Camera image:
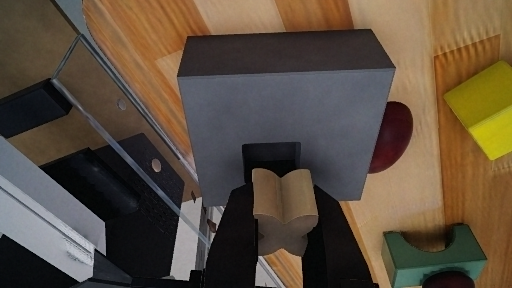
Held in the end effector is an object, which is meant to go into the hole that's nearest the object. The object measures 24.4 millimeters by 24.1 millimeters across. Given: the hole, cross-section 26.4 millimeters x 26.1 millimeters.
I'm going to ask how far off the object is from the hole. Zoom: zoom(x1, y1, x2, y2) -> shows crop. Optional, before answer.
zoom(180, 110, 350, 280)
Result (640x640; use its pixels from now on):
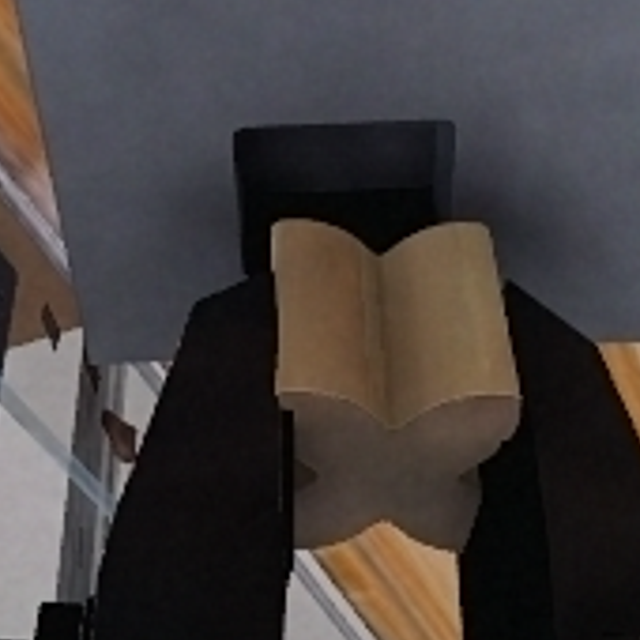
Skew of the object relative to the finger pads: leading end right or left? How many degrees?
Left, 1 degree
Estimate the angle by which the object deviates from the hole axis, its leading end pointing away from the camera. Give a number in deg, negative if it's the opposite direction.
+6
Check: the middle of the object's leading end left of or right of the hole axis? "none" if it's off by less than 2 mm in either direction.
Right
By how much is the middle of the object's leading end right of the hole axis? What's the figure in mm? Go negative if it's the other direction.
+2.5
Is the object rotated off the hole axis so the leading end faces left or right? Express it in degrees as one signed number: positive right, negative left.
+1
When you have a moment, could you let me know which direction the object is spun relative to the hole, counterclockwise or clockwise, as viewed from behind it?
Clockwise
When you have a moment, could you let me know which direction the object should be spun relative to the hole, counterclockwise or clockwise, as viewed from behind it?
Counterclockwise
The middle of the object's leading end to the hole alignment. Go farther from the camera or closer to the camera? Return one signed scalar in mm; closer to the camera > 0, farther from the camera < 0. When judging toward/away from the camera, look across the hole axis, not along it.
+2.4
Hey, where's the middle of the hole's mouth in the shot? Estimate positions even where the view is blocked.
(344, 203)
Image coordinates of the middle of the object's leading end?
(374, 300)
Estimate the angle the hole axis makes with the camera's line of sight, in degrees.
46 degrees
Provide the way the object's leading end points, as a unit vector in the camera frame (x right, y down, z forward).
[0.00, -0.59, 0.81]
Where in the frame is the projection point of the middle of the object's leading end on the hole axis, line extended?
(351, 288)
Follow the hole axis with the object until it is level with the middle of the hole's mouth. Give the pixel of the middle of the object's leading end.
(366, 215)
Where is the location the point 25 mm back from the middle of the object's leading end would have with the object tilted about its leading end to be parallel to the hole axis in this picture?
(394, 490)
